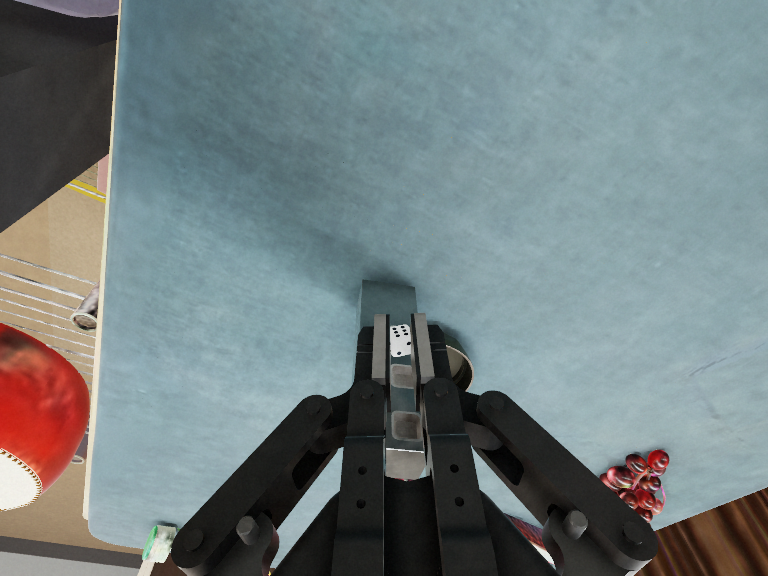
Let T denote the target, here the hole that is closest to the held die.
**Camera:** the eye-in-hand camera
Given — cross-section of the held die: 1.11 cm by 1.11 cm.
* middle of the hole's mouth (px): [404, 376]
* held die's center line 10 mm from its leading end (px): [400, 333]
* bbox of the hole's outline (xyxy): [392, 365, 417, 387]
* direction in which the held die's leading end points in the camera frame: [0.03, 0.83, 0.55]
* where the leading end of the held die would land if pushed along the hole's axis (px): [391, 378]

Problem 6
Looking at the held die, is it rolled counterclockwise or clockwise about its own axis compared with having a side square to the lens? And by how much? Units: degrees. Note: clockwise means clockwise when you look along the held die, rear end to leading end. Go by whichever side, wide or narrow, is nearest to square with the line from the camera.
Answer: 17° counterclockwise

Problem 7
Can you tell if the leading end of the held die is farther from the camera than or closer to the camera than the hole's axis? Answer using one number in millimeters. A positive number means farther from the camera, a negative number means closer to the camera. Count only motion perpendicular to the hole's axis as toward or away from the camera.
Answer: -4

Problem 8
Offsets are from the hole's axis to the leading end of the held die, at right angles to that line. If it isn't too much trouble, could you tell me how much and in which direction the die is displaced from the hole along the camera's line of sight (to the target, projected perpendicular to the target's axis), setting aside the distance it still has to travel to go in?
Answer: 4 mm toward the camera

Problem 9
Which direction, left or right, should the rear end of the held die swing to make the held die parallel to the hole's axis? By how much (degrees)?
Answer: 14° right

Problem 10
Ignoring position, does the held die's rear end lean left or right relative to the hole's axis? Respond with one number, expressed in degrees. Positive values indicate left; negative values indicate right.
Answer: 14

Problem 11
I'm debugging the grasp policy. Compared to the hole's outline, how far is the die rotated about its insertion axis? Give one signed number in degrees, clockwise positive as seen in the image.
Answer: -14°

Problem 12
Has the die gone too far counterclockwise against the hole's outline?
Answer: Yes

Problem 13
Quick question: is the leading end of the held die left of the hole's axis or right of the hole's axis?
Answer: left

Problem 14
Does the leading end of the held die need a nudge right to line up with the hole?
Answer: yes

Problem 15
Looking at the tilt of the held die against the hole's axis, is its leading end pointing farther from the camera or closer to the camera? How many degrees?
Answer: 3° closer

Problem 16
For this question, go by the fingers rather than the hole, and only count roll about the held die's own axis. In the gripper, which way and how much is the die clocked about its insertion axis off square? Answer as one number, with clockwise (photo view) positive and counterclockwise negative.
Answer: -15°
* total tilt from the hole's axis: 14°
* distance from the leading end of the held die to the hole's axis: 7 mm
